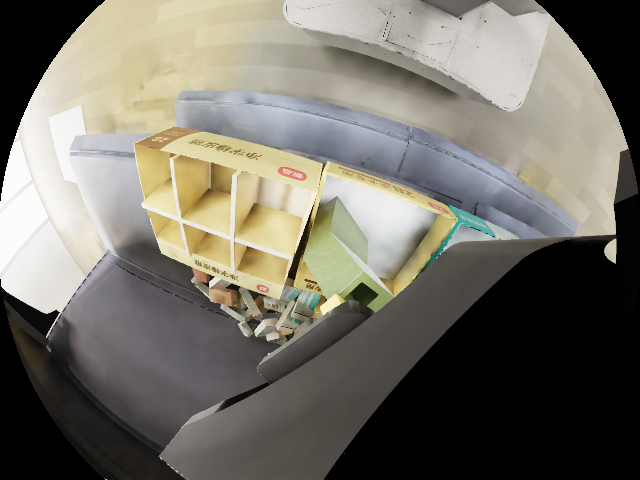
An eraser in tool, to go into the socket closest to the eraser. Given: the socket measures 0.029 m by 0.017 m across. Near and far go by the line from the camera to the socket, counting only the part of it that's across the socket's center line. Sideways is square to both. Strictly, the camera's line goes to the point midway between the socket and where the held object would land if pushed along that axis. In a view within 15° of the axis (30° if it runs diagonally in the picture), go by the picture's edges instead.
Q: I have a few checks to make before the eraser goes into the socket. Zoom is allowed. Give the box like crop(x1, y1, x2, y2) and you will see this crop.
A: crop(220, 210, 400, 390)
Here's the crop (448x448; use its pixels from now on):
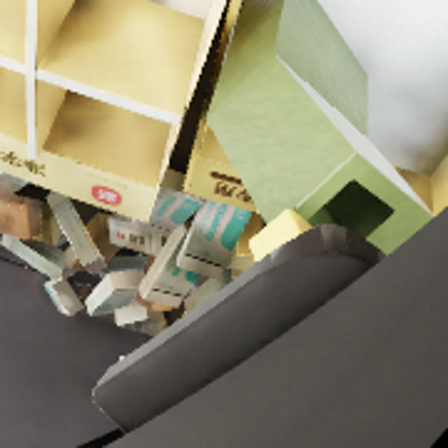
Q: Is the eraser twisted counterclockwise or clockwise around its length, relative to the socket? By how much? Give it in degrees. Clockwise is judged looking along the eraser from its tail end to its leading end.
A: 3° clockwise
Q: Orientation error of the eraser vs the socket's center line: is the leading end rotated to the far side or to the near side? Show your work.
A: Leading end at [297, 247]
10 mm back along its center line: [310, 272]
If it were straight, that would be at [315, 275]
The difference has a component of 4.8 px to the near side
At about 1.85 px/mm, that's 4.8 / 1.85 = 2.6 mm
Its tail end leans asin(2.6 / 10) = 15° that way, so its leading end points to the far side
Final answer: far side
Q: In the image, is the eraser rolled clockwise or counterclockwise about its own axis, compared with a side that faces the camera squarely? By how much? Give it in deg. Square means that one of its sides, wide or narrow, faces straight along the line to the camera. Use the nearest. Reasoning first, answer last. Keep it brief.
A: Across its leading end, its midline runs from [277, 263] to [318, 230]
Square to the camera, that would run from [273, 259] to [321, 235]
So it's rolled about 18° counterclockwise
Final answer: 18° counterclockwise
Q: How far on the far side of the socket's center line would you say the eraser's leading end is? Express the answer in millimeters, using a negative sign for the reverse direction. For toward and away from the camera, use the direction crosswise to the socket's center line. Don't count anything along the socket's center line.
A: -8.5
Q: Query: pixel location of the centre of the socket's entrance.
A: [353, 216]
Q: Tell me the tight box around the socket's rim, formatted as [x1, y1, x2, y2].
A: [304, 178, 396, 248]
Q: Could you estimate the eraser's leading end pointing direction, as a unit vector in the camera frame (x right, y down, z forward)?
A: [-0.25, -0.37, 0.89]
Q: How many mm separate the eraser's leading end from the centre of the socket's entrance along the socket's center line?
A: 3.2 mm
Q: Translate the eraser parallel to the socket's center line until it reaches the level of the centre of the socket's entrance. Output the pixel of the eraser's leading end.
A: [292, 238]
